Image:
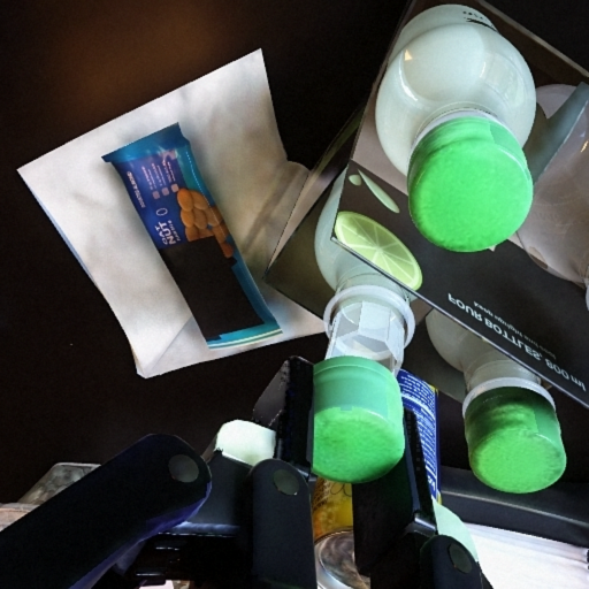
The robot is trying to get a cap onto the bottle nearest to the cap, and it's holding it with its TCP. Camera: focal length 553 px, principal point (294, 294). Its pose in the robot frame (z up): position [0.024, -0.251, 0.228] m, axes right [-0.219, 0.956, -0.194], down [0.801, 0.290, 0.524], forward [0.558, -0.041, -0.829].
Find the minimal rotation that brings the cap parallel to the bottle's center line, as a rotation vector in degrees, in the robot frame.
[6, 2, 0]

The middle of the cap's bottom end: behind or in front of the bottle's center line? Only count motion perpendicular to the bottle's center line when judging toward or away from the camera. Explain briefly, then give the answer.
Leading end at (348, 395), bottle at (362, 362)
Gap along the axis ≈ 11.0 mm
Pushed straight on, it lands at (353, 368)
Its miss has a component of 7.3 px away from the viewer
Scale that way ≈ 2.93 px/mm
Offset = 7.3 / 2.93 = 2.5 mm
Final answer: behind

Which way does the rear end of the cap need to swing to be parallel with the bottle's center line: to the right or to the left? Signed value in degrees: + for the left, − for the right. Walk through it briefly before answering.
Leading end at (348, 395)
10 mm back along its center line: (348, 424)
If it were straight, that would be at (343, 424)
The difference has a component of 4.9 px to the right
At about 4.28 px/mm, that's 4.9 / 4.28 = 1.1 mm
Its rear end leans asin(1.1 / 10) = 6° that way, so its leading end points to the left
Final answer: +6

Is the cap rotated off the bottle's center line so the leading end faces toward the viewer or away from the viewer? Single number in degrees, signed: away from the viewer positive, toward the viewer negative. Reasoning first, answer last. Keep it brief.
If it were straight, the cap would be seen about 43° from end-on
It's seen about 42° from end-on
Its rear end leans 43 - 42 = 1° toward the viewer, so its leading end points away from the viewer
Final answer: +1

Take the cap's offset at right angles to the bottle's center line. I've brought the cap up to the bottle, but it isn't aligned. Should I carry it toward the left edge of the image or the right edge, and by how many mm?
The right edge, 2.2 mm

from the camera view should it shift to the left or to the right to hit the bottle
to the right

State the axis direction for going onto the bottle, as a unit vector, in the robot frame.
[0.00, 0.00, -1.00]

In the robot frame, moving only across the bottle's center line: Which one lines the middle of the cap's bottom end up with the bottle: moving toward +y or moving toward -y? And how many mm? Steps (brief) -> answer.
Move to the right ≈ 2.2 mm, along [-0.16, 0.99, 0.00]
Move away from the viewer ≈ -2.5 mm, along [0.99, 0.16, 0.00]
y: 2.2 × 0.99 + -2.5 × 0.16 = 1.8 mm
Final answer: +y, 1.8 mm
